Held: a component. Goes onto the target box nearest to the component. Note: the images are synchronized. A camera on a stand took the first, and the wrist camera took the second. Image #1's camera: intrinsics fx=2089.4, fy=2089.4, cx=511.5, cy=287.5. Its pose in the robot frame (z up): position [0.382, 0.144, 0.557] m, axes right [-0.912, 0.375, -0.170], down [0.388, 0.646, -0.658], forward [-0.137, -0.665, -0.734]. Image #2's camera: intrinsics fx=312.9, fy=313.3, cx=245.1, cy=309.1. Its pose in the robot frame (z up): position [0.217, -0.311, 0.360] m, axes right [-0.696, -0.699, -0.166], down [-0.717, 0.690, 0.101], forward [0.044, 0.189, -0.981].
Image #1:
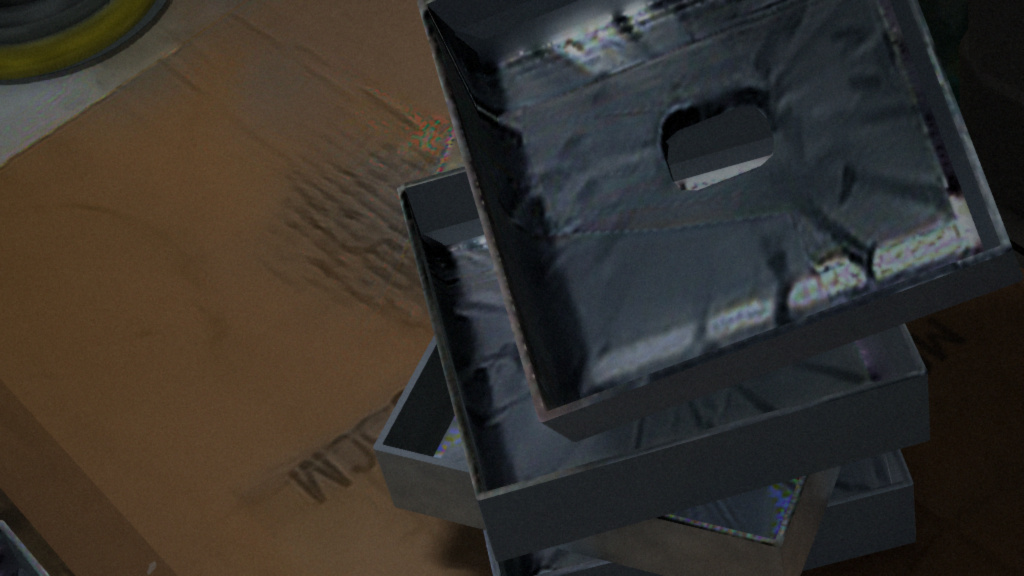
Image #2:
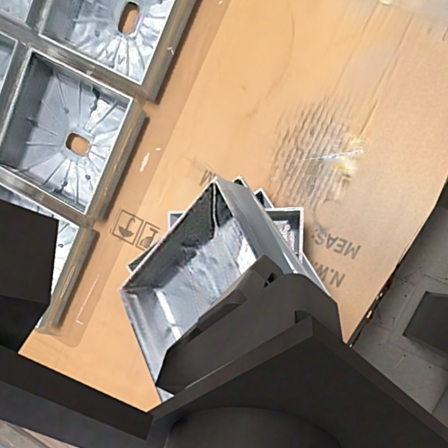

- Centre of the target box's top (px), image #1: [644, 273]
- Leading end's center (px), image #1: [721, 152]
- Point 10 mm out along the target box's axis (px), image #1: [639, 250]
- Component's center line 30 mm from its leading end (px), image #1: [695, 119]
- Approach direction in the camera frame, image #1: [0.17, 0.66, 0.73]
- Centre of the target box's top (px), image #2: [222, 284]
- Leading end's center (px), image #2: [225, 319]
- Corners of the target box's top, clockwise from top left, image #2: [125, 265], [241, 174], [330, 304], [205, 385]
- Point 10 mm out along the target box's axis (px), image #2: [219, 284]
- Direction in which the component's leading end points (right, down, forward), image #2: [0.61, -0.08, 0.79]
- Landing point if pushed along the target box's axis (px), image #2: [237, 312]
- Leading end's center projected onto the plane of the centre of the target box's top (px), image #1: [735, 256]
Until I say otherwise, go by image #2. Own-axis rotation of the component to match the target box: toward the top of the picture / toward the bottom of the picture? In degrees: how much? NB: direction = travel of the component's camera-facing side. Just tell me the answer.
Up, 2.9°
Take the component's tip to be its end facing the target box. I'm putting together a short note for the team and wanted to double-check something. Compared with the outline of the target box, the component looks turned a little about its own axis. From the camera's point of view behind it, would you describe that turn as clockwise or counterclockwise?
Clockwise
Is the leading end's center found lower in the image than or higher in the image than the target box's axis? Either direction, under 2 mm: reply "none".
Lower
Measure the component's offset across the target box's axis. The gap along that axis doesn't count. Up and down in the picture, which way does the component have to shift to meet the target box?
Up
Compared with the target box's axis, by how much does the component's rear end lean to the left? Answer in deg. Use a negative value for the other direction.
28.0
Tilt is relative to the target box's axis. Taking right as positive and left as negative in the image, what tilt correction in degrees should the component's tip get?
-28.0°
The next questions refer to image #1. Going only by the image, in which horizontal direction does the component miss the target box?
Rightward
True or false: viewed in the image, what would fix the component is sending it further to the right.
False
